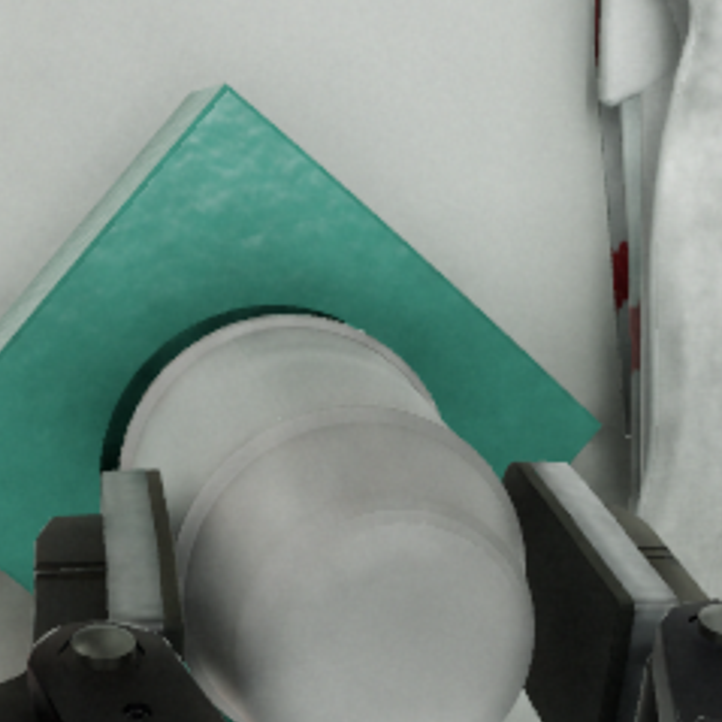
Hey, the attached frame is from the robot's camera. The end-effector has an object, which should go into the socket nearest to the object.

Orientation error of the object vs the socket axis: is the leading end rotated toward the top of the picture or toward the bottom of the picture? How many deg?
0°

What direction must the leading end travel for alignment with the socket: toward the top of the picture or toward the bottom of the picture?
Down

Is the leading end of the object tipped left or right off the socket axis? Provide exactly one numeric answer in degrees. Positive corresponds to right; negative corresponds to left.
+1
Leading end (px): (285, 480)
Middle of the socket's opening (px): (270, 475)
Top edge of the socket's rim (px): (275, 304)
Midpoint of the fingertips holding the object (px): (329, 542)
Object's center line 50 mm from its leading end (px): (352, 588)
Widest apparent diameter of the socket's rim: 340 px
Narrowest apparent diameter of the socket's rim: 326 px
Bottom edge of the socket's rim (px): (262, 638)
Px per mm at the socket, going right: 6.6
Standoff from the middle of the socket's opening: 21 mm
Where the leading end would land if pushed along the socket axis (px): (263, 449)
